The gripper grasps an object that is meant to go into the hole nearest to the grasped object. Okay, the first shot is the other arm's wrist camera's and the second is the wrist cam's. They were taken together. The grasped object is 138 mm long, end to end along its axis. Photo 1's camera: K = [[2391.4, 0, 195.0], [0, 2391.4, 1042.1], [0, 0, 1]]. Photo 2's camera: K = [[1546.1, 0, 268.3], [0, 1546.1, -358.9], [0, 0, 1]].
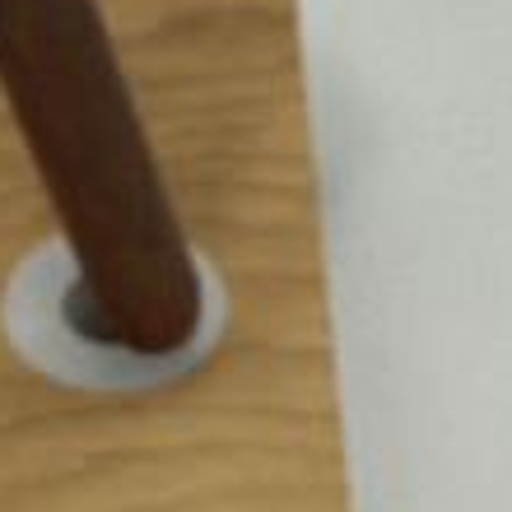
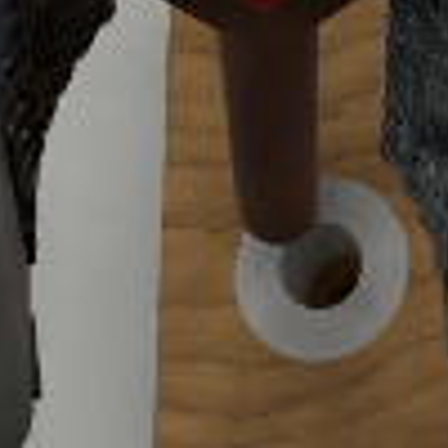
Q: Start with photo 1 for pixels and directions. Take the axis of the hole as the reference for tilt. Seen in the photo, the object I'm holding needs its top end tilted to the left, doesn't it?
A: No
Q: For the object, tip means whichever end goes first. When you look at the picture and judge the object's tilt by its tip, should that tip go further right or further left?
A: The tip should go further left.
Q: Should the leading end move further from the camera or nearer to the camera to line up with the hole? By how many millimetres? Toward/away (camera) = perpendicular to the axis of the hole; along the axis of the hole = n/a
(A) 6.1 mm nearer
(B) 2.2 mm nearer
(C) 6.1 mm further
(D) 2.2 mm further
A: C
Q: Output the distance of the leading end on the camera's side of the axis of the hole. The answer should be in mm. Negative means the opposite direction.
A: 6.1
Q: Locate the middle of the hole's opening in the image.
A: [114, 305]
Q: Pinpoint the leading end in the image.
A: [160, 324]
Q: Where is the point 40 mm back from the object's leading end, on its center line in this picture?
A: [38, 18]
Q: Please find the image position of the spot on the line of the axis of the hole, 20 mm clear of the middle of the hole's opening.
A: [107, 159]
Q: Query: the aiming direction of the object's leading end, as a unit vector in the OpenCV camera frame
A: [0.26, 0.43, 0.86]
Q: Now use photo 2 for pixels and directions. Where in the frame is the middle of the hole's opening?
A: [320, 265]
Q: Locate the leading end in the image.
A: [278, 213]
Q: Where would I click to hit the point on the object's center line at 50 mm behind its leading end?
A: [268, 47]
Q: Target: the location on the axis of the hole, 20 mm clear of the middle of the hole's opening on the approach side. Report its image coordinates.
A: [277, 211]
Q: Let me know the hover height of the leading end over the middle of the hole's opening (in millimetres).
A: 3.4 mm
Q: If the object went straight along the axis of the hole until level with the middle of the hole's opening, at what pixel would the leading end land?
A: [285, 222]
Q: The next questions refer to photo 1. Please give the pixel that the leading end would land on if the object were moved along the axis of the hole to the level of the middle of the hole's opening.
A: [161, 347]
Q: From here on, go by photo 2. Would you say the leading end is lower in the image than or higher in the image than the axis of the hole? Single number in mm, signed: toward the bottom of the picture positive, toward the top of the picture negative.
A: -6.2
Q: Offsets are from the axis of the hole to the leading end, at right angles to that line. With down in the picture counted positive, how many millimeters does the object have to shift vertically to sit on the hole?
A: 6.2 mm
